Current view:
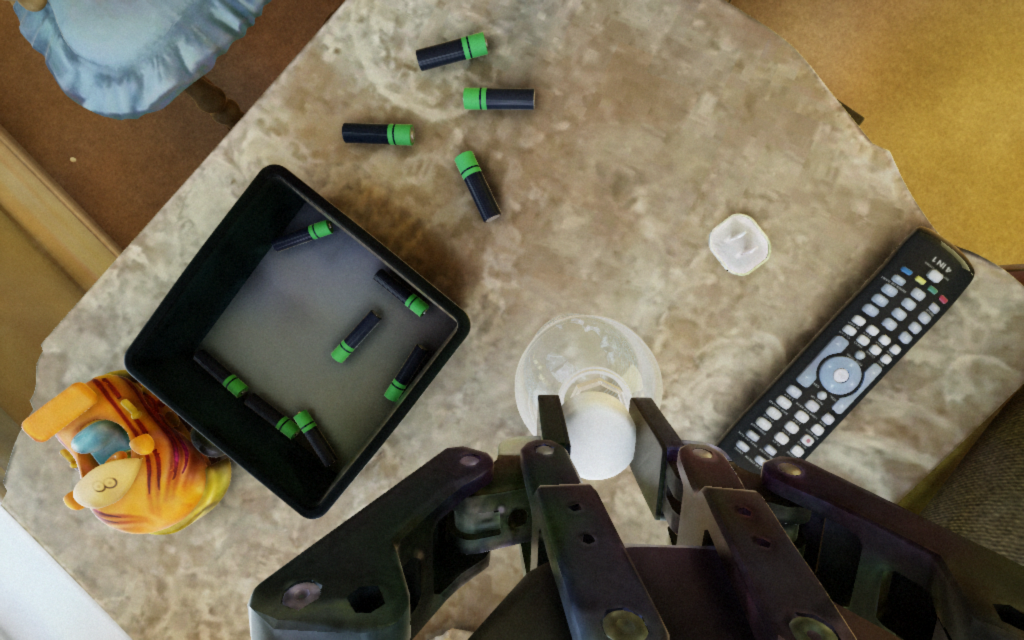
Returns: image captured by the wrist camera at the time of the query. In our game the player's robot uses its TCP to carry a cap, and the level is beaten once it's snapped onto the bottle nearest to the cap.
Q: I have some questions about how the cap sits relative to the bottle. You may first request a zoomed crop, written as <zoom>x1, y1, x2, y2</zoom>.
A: <zoom>520, 360, 660, 500</zoom>
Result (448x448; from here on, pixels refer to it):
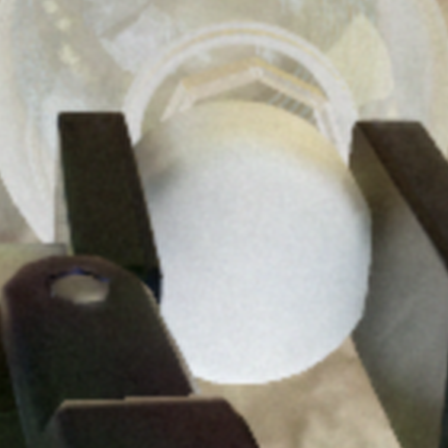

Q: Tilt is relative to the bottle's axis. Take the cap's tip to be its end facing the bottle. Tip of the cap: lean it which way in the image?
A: Right

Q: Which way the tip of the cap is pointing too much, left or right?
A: It points too much to the left.

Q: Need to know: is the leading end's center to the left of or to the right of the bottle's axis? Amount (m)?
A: left, 0.0028 m

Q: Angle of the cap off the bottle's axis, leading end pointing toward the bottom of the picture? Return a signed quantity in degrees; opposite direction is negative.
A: -10

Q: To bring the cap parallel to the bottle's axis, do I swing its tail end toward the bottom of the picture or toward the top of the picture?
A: up

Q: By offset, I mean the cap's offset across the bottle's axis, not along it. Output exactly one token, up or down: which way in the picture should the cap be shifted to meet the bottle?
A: up

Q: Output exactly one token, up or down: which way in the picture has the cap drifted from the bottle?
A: down
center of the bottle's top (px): [252, 167]
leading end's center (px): [230, 222]
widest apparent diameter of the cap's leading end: 259 px
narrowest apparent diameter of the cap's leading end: 239 px
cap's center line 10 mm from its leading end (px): [246, 264]
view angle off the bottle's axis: 13°
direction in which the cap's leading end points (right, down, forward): [-0.01, -0.20, 0.98]

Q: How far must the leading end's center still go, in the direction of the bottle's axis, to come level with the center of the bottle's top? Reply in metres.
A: Can't tell exactly from nearly end-on: roughly 0.0000 to 0.0190 m. A side view would settle it.
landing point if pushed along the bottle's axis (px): [225, 209]
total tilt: 11°
